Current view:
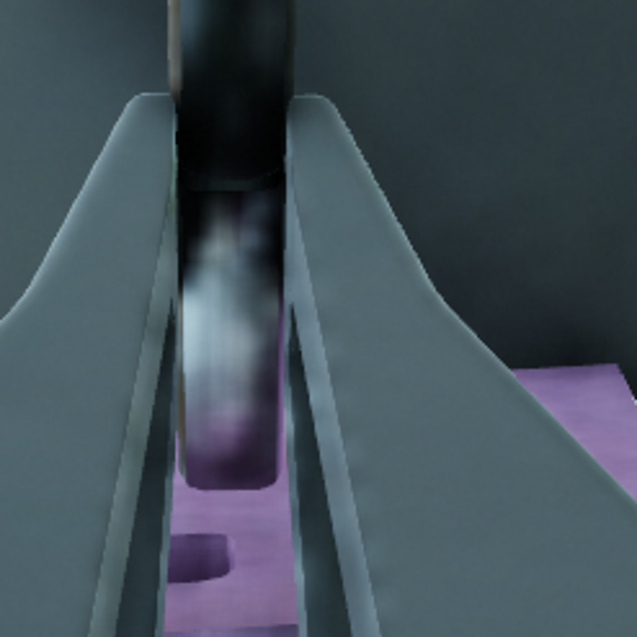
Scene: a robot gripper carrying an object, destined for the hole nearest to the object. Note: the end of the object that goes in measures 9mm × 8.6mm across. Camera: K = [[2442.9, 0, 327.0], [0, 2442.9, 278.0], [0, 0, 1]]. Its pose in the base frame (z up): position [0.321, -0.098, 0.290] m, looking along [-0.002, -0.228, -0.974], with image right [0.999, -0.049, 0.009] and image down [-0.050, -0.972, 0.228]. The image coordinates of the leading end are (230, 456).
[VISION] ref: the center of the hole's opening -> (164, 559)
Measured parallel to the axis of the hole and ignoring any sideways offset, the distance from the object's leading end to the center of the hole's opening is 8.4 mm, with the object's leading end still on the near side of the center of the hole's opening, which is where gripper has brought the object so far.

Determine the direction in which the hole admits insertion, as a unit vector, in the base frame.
[0.01, -1.00, 0.00]
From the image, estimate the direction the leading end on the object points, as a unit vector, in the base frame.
[-0.07, -0.89, -0.46]
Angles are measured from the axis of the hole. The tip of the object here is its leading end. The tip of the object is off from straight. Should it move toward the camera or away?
toward
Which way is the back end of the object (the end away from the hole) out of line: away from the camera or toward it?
Toward it
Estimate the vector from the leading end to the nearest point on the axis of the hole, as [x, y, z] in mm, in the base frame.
[-6.0, -0.1, 0.5]
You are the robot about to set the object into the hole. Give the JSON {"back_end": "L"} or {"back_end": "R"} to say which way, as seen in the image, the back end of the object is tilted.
{"back_end": "R"}
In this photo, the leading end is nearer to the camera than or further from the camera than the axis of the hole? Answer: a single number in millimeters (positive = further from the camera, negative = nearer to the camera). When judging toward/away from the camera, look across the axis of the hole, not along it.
+0.1
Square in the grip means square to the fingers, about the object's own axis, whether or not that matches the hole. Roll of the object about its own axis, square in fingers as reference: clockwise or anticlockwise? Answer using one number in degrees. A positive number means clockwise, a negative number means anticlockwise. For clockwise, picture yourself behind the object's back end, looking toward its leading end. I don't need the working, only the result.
-1
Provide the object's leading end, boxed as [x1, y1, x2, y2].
[178, 419, 282, 496]
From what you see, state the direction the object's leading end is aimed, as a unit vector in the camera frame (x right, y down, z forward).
[-0.03, 0.76, 0.65]
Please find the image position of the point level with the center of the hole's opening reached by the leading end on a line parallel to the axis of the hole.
(237, 552)
